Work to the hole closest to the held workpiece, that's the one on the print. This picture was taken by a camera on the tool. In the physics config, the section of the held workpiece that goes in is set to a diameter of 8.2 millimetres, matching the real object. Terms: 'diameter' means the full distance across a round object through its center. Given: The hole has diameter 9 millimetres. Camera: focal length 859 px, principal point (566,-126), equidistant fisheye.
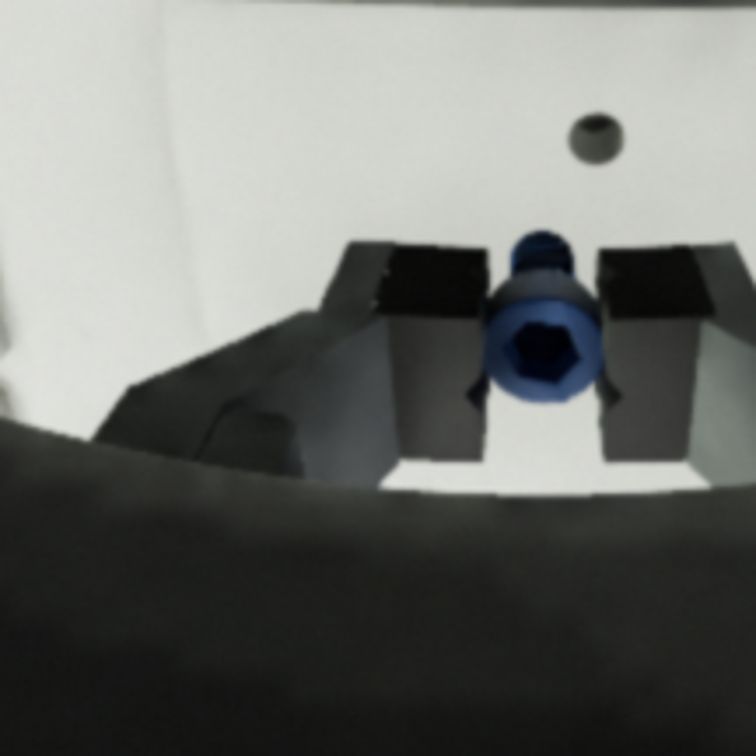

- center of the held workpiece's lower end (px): (542,258)
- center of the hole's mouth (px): (596,139)
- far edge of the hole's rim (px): (596,164)
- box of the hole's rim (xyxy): [569, 114, 624, 164]
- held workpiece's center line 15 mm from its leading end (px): (541,302)
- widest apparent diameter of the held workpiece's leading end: 63 px
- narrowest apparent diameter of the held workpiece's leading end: 57 px
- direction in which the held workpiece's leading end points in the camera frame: [-0.02, 0.09, 1.00]
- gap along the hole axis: 31.7 mm
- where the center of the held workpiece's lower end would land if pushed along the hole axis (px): (547,156)

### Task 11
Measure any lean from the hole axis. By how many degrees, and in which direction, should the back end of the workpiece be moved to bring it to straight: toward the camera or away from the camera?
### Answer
12°, away from the camera

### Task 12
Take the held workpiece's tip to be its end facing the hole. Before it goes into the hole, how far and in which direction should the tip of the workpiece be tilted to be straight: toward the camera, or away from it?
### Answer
12° toward the camera

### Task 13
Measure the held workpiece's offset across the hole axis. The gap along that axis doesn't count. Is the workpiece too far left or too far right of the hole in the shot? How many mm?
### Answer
Left, 8.1 mm

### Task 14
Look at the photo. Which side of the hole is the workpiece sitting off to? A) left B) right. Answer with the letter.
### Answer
A

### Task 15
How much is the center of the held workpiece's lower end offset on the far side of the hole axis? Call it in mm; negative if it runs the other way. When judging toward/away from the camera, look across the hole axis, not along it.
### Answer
3.1

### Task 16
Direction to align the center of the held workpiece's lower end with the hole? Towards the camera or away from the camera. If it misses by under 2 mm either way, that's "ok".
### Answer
towards

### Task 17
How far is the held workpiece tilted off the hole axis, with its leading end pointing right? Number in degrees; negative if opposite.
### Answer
-1
